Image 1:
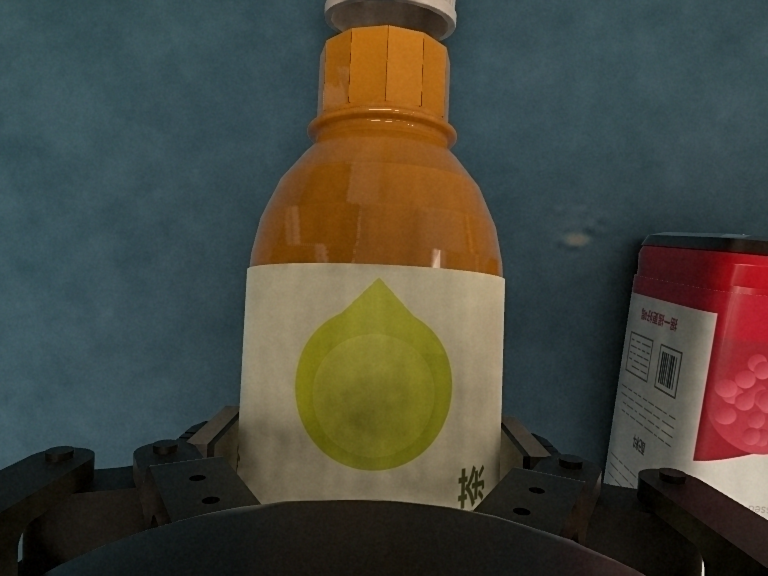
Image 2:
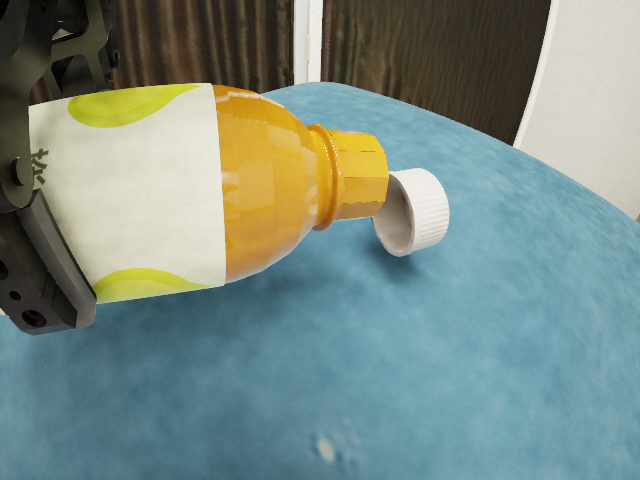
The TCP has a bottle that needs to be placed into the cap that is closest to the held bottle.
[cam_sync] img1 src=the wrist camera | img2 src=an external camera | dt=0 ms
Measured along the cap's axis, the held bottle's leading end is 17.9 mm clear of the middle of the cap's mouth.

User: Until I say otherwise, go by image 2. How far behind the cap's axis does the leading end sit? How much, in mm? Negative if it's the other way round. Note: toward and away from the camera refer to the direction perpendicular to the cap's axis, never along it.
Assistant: -16

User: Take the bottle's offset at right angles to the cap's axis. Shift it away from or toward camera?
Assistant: Away

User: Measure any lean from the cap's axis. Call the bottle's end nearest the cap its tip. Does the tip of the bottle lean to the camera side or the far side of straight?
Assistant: It leans to the far side, by 7.8°.

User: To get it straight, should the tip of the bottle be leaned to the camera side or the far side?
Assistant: Lean it 7.8° to the camera side.

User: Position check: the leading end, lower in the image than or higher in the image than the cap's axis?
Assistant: Higher

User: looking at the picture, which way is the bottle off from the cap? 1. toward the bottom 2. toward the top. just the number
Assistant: 2

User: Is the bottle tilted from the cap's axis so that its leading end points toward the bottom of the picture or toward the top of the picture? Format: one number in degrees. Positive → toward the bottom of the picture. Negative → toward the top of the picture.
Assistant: +6.3

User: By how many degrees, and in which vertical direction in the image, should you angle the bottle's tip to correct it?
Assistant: 6.3° up
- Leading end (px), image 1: (385, 60)
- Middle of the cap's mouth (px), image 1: (389, 24)
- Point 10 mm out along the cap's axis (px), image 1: (387, 57)
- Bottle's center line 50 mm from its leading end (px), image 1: (378, 241)
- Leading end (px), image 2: (361, 175)
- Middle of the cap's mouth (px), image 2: (389, 215)
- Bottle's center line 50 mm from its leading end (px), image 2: (237, 181)
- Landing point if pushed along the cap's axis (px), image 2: (398, 169)

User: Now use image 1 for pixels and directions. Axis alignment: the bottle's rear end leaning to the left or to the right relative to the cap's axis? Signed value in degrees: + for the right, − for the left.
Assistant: +1.8

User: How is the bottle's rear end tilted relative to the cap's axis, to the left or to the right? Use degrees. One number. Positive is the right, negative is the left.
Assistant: +1.8
